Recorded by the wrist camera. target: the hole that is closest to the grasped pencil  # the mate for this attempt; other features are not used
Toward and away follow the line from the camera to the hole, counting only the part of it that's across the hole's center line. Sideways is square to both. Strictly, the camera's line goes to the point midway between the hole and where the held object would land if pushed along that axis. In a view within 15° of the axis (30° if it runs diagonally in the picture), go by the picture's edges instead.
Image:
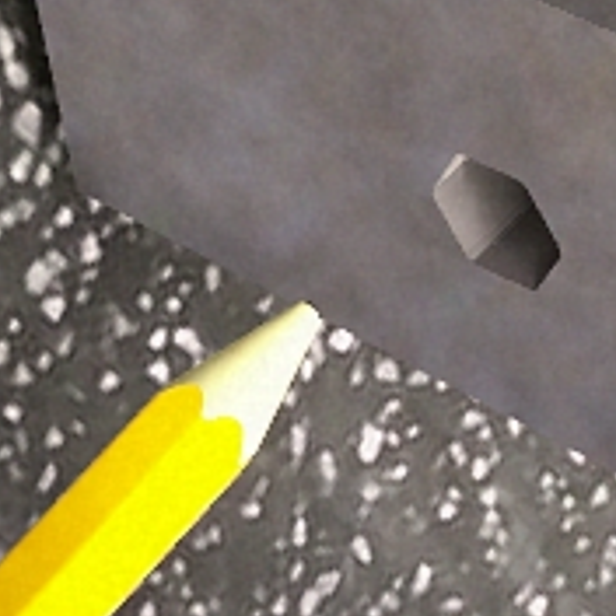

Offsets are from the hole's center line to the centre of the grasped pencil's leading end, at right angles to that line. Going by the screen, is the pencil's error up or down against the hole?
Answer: The error is up on the screen.
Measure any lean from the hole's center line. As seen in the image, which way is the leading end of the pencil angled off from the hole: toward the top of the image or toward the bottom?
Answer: top
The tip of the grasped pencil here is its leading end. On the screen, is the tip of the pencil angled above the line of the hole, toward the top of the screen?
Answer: Yes
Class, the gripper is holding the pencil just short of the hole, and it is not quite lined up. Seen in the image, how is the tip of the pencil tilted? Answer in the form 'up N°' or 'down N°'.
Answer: up 5°
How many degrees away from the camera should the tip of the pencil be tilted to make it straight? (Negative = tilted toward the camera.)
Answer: 8°
